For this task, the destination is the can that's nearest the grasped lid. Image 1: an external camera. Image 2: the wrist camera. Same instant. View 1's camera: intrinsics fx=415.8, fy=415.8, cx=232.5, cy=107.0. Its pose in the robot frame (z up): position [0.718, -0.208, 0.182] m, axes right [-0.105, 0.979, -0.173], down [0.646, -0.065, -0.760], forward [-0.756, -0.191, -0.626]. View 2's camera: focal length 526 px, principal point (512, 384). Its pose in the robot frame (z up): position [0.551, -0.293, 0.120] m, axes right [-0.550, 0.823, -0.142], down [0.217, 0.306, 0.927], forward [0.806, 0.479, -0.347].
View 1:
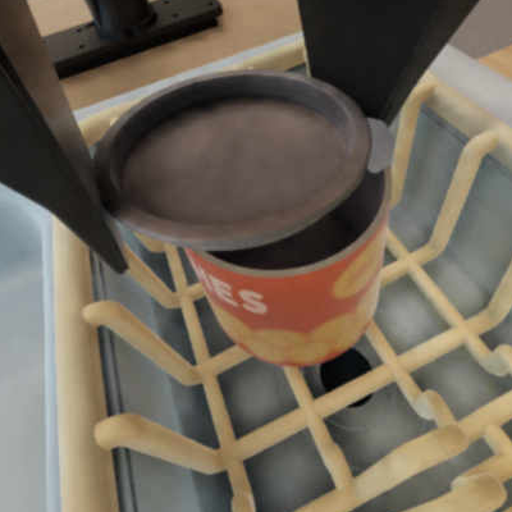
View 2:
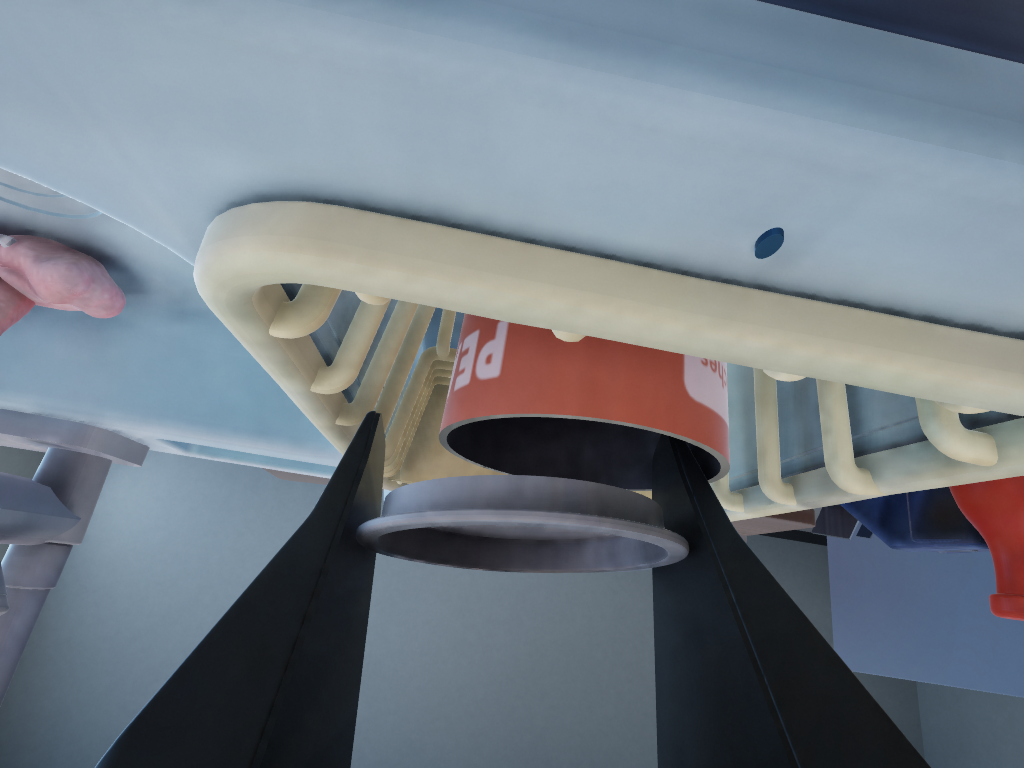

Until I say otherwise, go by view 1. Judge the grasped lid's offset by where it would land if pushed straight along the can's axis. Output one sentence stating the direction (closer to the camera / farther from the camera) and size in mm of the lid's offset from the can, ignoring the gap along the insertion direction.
The lid is 4 mm closer to the camera.
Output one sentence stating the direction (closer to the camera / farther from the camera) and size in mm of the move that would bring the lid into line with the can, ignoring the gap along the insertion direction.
Move it 4 mm farther from the camera.
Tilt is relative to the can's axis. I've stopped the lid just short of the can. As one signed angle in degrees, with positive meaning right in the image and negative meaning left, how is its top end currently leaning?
3°
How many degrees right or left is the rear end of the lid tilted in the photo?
3° right.
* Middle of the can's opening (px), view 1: (274, 173)
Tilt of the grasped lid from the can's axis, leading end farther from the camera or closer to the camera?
Closer
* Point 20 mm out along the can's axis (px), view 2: (568, 552)
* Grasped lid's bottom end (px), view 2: (522, 512)
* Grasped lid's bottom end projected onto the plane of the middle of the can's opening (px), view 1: (241, 191)
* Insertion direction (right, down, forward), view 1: [0.17, 0.76, 0.63]
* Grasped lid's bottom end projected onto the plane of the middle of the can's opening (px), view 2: (530, 452)
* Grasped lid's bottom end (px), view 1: (233, 158)
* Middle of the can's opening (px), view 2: (578, 458)
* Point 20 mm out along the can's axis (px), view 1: (265, 120)
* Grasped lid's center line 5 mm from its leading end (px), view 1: (230, 142)
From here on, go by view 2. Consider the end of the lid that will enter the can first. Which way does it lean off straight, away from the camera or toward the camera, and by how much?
Away from the camera, 5°
